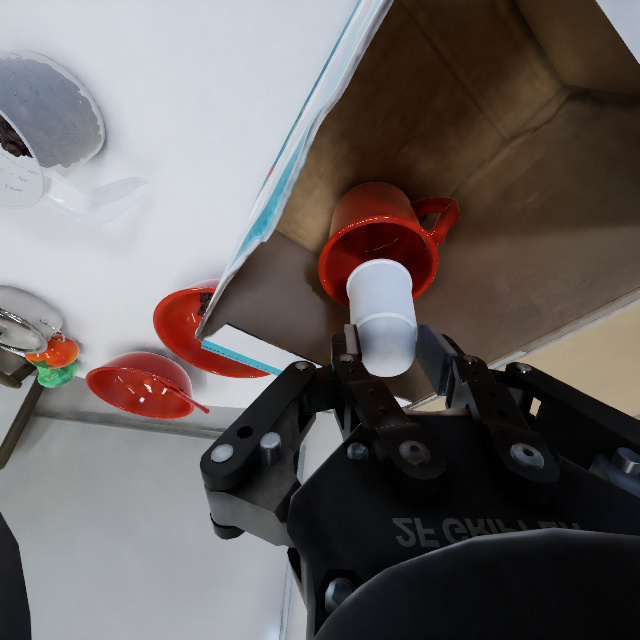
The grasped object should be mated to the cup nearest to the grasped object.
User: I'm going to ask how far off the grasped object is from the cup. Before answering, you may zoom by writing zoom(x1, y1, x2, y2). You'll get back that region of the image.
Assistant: zoom(230, 200, 470, 440)
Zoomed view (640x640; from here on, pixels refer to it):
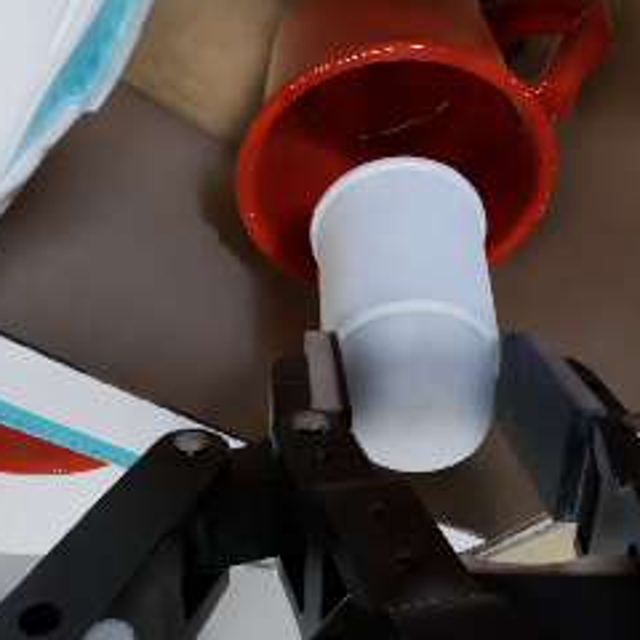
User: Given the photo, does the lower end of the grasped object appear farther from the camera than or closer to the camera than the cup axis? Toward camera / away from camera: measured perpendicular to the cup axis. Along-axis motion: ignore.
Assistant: closer
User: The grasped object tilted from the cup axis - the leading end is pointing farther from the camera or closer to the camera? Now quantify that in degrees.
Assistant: farther, 4.9°
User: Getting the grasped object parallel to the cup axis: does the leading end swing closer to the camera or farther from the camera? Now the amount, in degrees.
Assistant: closer, 4.9°
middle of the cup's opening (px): (391, 191)
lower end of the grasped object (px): (396, 228)
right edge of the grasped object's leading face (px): (484, 218)
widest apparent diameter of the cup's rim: 295 px
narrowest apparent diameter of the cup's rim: 230 px
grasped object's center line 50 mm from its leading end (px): (410, 360)
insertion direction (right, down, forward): [0.07, -0.73, 0.68]
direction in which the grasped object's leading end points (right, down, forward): [0.08, -0.67, 0.74]
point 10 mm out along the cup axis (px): (393, 214)
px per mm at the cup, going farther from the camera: 2.8
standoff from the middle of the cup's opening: 20.1 mm
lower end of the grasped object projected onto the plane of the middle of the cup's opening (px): (391, 182)
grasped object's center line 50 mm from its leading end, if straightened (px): (410, 373)
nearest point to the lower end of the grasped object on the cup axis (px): (395, 237)
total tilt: 4.9°
